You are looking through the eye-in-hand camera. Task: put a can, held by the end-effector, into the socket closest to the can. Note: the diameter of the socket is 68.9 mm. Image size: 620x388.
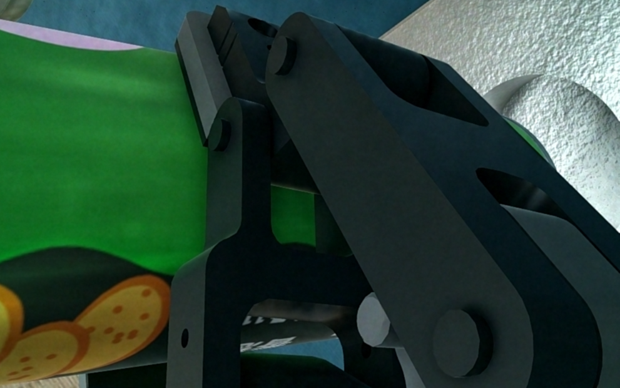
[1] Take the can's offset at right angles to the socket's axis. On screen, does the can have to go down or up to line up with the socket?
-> Up

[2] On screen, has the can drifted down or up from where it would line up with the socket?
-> Down

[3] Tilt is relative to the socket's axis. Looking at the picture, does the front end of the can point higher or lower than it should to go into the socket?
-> lower

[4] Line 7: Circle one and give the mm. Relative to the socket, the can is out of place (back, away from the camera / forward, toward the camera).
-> Back, away from the camera, 3 mm

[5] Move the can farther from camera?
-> No

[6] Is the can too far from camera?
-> Yes
